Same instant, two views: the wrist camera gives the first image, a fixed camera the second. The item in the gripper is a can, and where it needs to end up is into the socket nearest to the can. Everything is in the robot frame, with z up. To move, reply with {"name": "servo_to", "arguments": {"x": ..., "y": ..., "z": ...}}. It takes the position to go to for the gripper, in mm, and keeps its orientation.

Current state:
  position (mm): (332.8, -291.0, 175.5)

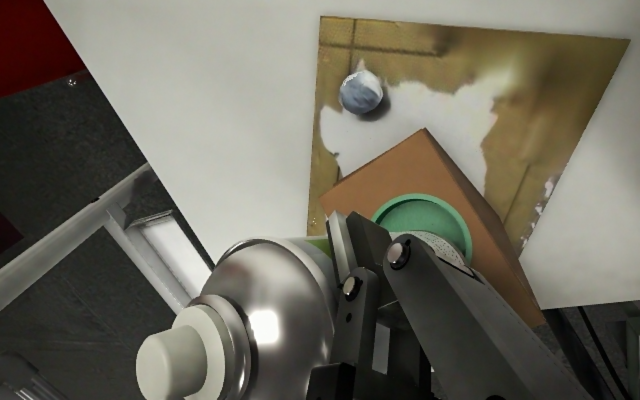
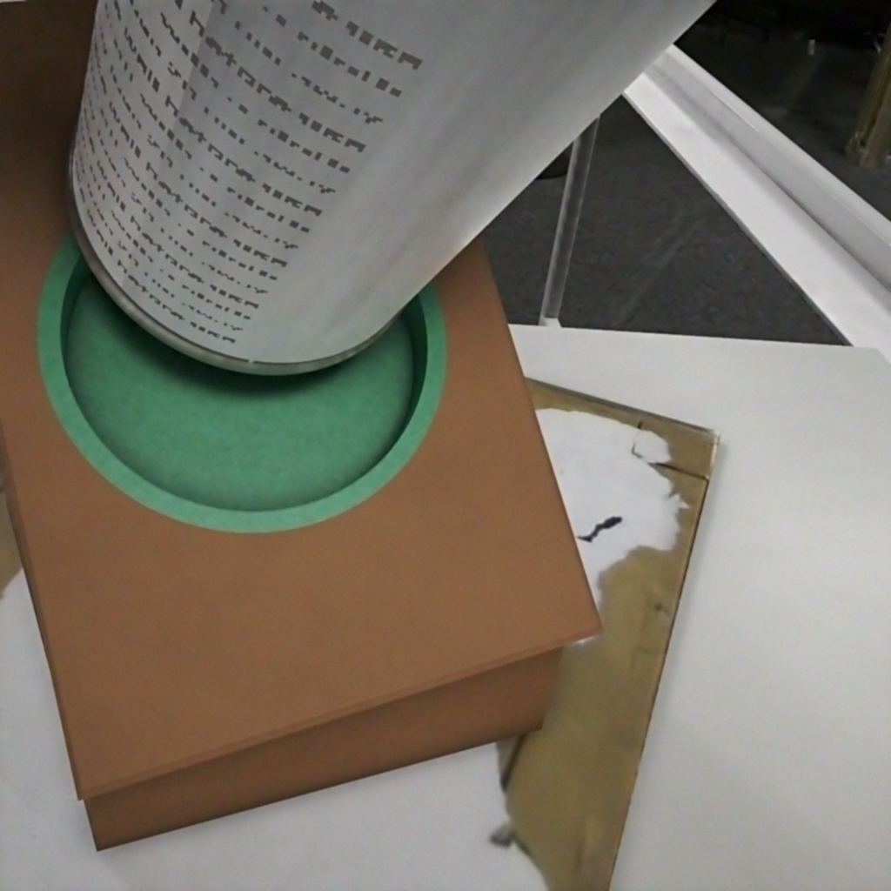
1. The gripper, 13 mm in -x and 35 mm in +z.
{"name": "servo_to", "arguments": {"x": 319.8, "y": -291.0, "z": 210.5}}
